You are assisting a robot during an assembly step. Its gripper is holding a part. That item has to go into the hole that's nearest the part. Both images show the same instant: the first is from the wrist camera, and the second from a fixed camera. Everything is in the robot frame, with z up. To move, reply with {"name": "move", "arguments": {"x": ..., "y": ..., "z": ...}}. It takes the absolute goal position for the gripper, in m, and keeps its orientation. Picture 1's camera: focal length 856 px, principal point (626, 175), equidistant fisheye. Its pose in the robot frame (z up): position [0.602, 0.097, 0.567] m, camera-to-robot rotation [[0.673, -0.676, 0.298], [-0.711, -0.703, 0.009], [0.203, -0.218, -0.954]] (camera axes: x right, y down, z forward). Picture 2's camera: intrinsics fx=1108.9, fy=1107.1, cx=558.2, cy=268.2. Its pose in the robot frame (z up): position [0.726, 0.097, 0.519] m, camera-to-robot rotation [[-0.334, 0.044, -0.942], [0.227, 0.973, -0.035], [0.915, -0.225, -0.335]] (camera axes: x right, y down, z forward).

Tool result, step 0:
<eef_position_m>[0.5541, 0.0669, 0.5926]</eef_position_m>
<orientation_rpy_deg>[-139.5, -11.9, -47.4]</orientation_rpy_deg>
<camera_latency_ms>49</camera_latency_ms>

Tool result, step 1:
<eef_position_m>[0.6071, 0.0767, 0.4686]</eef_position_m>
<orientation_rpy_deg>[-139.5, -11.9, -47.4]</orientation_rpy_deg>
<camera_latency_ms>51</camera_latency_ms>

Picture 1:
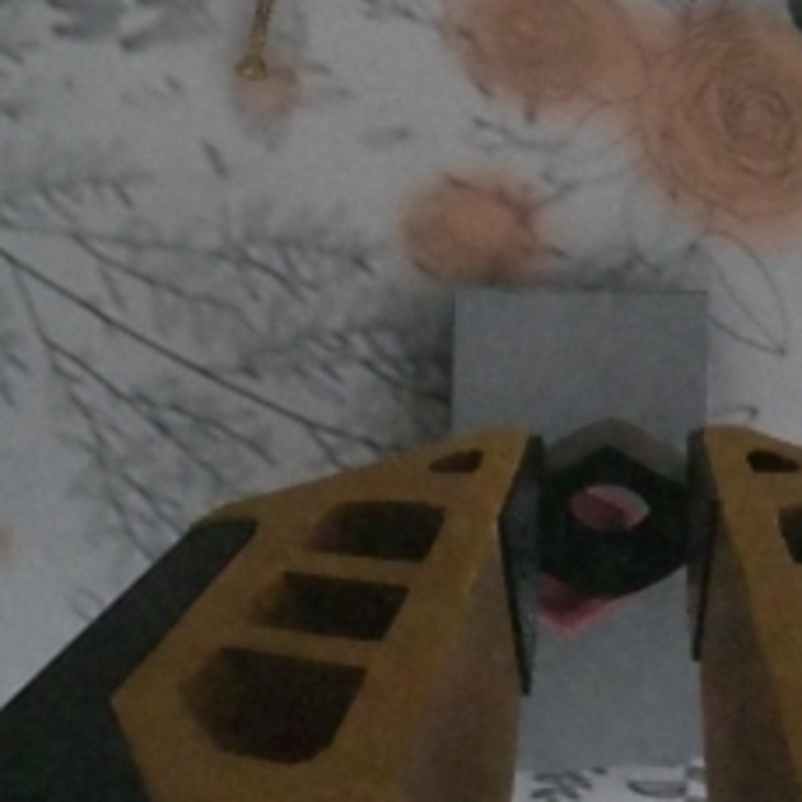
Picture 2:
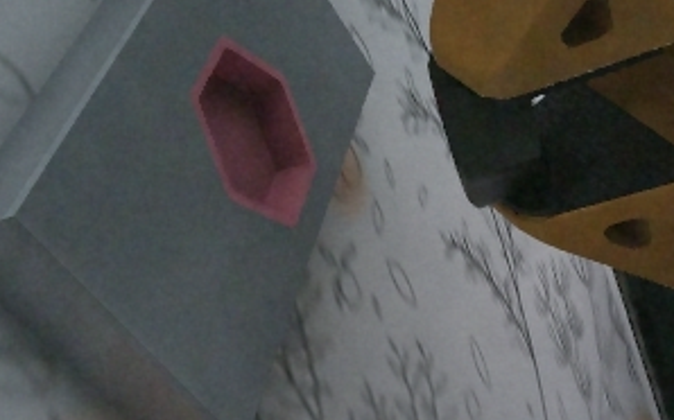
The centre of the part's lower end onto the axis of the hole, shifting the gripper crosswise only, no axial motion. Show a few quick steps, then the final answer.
Now at [0.6071, 0.0767, 0.4686]
Move by [-0.0117, -0.0100, 0.0000]
x: 0.6071 - 0.0117 = 0.5954
y: 0.0767 - 0.0100 = 0.0667
z: 0.4686 + 0.0000 = 0.4686
So: {"name": "move", "arguments": {"x": 0.5954, "y": 0.0667, "z": 0.4686}}

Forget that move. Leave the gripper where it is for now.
{"name": "move", "arguments": {"x": 0.6071, "y": 0.0767, "z": 0.4686}}

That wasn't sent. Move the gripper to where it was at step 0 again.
{"name": "move", "arguments": {"x": 0.5541, "y": 0.0669, "z": 0.5926}}
